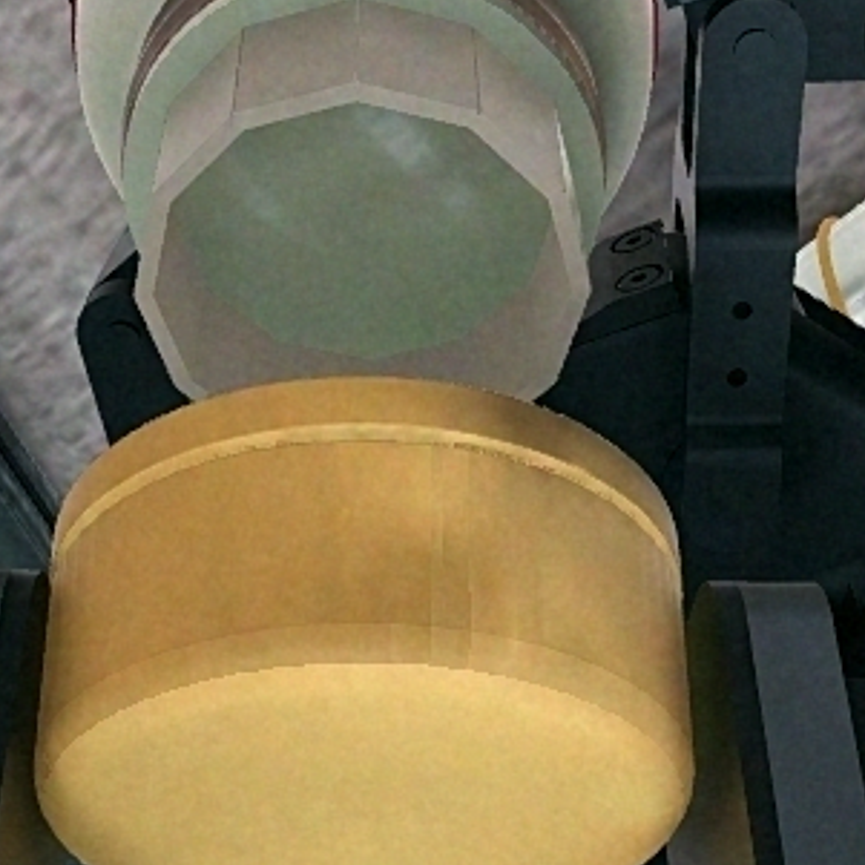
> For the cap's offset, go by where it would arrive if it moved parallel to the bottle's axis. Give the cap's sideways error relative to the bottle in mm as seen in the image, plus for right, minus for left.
+0.7 mm
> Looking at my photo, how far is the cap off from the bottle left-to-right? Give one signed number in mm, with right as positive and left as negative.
+0.7 mm
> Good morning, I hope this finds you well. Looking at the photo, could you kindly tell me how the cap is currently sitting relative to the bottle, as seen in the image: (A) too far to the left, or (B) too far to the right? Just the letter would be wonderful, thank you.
B
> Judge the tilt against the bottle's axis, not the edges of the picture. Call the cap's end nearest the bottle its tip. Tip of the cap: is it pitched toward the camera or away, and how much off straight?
Toward, 15°
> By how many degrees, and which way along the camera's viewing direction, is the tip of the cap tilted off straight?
15° toward the camera
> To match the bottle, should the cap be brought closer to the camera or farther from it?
Closer
